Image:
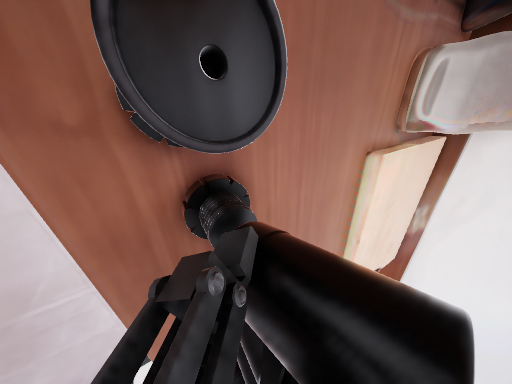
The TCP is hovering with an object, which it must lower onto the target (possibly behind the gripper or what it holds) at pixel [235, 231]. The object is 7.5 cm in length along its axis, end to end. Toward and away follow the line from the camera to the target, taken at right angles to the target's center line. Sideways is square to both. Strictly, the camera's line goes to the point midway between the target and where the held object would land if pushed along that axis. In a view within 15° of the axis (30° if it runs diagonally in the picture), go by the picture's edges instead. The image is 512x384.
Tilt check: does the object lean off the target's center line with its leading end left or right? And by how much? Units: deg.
left, 15°
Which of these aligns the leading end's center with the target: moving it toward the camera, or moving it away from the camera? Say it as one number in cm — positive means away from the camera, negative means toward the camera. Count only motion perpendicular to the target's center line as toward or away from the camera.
-0.04
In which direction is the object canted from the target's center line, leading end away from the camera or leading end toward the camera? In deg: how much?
away, 6°
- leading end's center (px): (248, 258)
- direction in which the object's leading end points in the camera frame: [-0.64, -0.12, 0.76]
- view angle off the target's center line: 42°
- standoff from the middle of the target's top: 2.46 cm
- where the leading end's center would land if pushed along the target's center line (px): (231, 234)
